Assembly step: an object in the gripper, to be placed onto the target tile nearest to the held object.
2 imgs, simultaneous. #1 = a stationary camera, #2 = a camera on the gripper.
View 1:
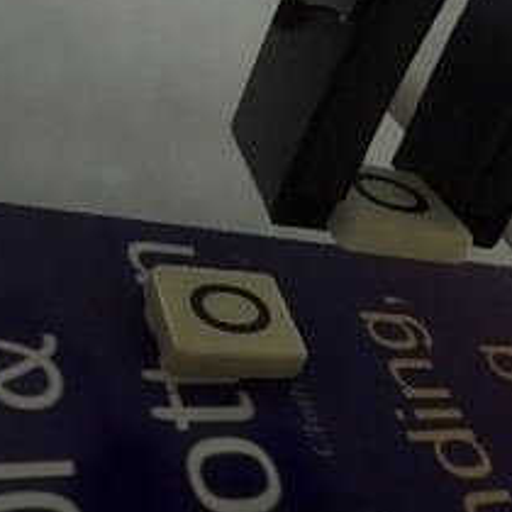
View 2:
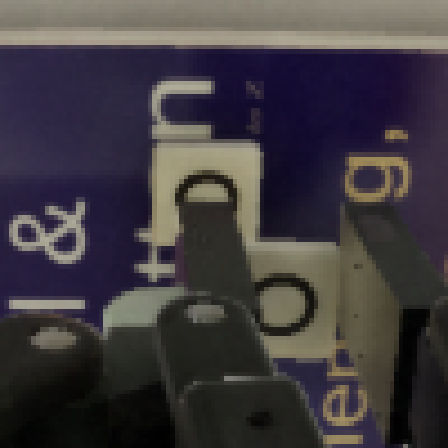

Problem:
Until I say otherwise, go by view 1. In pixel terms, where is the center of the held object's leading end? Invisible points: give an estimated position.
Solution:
[377, 221]
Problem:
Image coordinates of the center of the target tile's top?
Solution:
[231, 307]
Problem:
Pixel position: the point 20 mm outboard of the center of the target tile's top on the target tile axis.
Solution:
[285, 192]
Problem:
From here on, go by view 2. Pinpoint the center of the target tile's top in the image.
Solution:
[207, 199]
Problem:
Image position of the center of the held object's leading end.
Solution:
[277, 296]
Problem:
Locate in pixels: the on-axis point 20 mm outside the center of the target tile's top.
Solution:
[219, 241]
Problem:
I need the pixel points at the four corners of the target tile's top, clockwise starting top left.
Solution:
[154, 147], [263, 147], [257, 249], [152, 249]
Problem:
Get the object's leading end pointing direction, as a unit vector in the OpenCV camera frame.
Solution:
[0.03, -0.27, 0.96]
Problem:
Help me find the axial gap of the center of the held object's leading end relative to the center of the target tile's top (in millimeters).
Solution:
23 mm
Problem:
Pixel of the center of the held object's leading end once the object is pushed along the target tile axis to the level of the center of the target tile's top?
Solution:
[258, 243]
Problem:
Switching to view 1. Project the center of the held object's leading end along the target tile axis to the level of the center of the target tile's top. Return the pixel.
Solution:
[311, 350]
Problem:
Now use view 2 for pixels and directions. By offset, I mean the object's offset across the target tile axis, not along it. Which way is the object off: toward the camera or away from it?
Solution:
Away from the camera, 11 mm.
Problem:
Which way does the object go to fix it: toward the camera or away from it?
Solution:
Toward the camera, 11 mm.
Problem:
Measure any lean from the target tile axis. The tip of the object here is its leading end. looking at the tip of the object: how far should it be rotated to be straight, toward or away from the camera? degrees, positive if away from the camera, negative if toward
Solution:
-4.6°
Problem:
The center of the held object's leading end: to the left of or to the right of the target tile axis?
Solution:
right
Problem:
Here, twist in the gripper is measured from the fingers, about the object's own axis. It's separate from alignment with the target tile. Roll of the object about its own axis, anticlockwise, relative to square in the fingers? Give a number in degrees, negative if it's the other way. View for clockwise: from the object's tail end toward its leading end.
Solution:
-1.1
